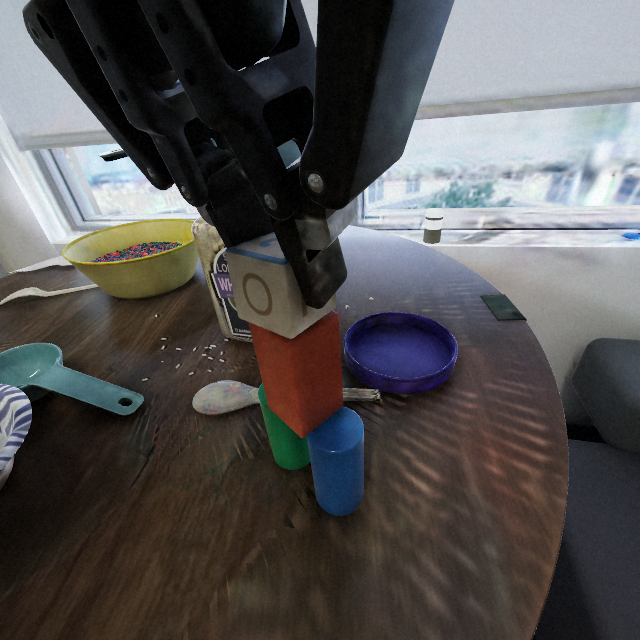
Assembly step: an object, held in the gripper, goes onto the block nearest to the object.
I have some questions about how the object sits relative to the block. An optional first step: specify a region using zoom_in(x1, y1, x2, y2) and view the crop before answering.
zoom_in(200, 220, 390, 410)
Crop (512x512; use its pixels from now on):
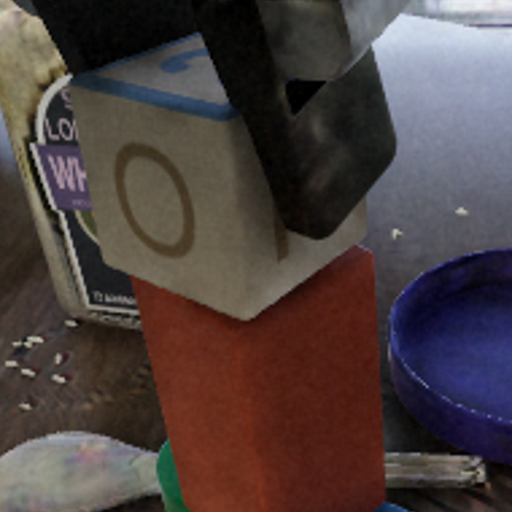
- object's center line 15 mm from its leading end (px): (228, 164)

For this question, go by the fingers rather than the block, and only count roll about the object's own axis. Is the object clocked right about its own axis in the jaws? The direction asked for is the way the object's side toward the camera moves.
yes

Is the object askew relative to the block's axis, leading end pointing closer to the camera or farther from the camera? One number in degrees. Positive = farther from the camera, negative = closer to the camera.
-2

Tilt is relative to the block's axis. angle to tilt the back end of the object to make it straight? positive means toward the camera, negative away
+2°
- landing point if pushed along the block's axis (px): (239, 264)

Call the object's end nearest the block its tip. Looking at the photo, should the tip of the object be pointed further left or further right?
It should be pointed further right.

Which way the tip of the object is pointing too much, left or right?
It points too much to the left.
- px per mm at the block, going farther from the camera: 3.2
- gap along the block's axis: 2 mm
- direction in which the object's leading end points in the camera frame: [0.05, 0.86, 0.51]
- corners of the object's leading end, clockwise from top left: (100, 266), (231, 194), (371, 237), (246, 326)
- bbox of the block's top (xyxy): [122, 193, 377, 334]

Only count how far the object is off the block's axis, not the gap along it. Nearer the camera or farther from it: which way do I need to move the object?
Farther from it.

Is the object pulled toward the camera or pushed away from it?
pulled

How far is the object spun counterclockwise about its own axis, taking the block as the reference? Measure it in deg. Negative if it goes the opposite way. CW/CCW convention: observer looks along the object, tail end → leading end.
11
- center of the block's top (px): (248, 255)
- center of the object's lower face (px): (237, 251)
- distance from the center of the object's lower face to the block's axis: 3 mm
